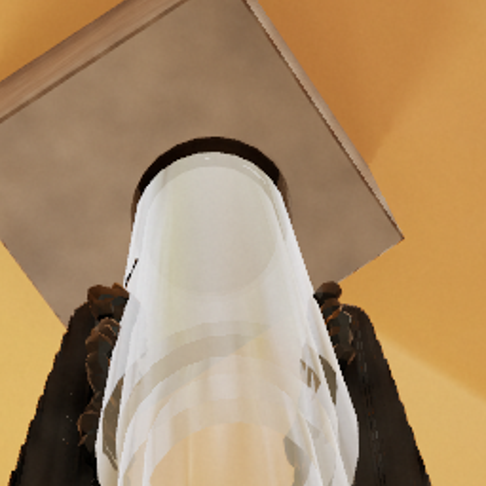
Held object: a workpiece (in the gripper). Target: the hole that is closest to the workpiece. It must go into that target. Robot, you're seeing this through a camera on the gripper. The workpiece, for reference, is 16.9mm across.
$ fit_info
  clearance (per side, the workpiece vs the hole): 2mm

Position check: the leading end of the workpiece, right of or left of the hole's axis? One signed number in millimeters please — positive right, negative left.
0

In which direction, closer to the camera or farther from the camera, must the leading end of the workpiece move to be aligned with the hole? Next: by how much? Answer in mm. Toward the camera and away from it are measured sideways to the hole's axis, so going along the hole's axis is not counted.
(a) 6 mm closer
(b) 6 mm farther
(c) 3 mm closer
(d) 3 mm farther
b

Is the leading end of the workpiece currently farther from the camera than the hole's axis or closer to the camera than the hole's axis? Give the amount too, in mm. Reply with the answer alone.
closer, 6 mm

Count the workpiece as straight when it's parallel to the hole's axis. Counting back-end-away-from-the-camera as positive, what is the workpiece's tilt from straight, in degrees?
-5 degrees

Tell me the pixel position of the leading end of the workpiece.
(211, 225)

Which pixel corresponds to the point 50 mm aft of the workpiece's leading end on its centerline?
(222, 363)

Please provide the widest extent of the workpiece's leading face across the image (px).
154 px

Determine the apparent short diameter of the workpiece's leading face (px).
148 px

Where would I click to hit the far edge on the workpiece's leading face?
(217, 300)

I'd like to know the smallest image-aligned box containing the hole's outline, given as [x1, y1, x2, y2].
[130, 136, 293, 292]

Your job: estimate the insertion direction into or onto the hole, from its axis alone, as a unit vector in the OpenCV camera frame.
[-0.13, -0.16, 0.98]

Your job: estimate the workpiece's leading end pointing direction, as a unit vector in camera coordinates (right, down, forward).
[-0.13, -0.07, 0.99]

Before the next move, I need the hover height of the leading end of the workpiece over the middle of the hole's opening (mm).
25 mm

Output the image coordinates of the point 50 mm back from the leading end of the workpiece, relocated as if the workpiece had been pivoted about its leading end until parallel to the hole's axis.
(227, 419)

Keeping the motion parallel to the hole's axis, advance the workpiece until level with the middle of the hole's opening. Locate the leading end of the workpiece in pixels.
(206, 168)
